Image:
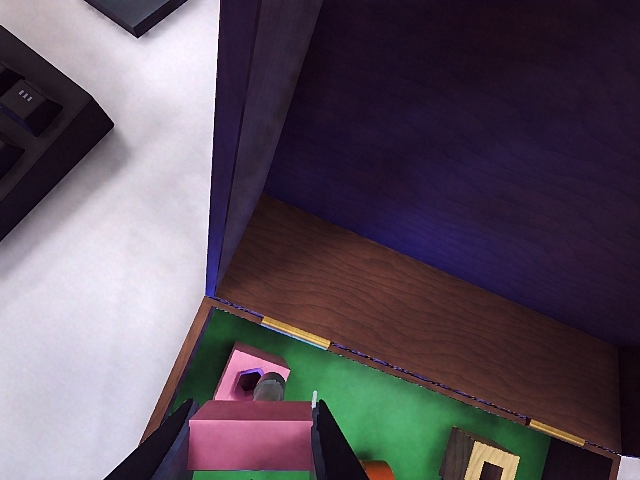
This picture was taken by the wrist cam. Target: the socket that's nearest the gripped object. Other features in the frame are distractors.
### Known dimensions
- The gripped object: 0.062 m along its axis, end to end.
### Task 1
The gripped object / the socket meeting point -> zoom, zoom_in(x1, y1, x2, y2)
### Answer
zoom_in(200, 300, 340, 440)
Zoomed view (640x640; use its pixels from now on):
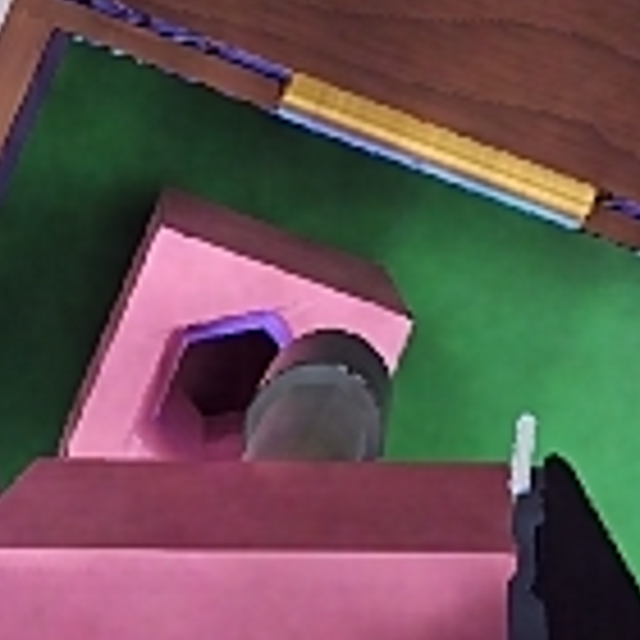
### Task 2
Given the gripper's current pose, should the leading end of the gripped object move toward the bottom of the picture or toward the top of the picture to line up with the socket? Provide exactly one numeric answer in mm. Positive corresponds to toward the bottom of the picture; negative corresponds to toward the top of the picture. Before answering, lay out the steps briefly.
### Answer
Leading end at (328, 395), socket at (234, 407)
Gap along the axis ≈ 12.1 mm
Pushed straight in, it lands at (319, 361)
Its miss has a component of 42.4 px toward the top of the picture
Scale that way ≈ 11.03 px/mm
Offset = 42.4 / 11.03 = 3.8 mm
Final answer: +3.8
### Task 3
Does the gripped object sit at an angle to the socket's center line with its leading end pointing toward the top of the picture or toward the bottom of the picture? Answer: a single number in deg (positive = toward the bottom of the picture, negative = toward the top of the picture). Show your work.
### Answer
Leading end at (328, 395)
50 mm back along its center line: (257, 587)
If it were straight, that would be at (389, 617)
The difference has a component of 35.3 px toward the top of the picture
At about 17.74 px/mm, that's 35.3 / 17.74 = 2.0 mm
Its back end leans asin(2.0 / 50) = 2° that way, so its leading end points toward the bottom of the picture
Final answer: +2
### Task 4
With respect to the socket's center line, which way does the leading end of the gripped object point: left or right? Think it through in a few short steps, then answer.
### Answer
Leading end at (328, 395)
50 mm back along its center line: (257, 587)
If it were straight, that would be at (389, 617)
The difference has a component of 131.6 px left
At about 17.0 px/mm, that's 131.6 / 17.0 = 7.7 mm
Its back end leans asin(7.7 / 50) = 9° that way, so its leading end points right
Final answer: Right
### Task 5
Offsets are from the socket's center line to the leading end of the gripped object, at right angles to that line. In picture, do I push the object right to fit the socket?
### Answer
No
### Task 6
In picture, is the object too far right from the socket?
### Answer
Yes
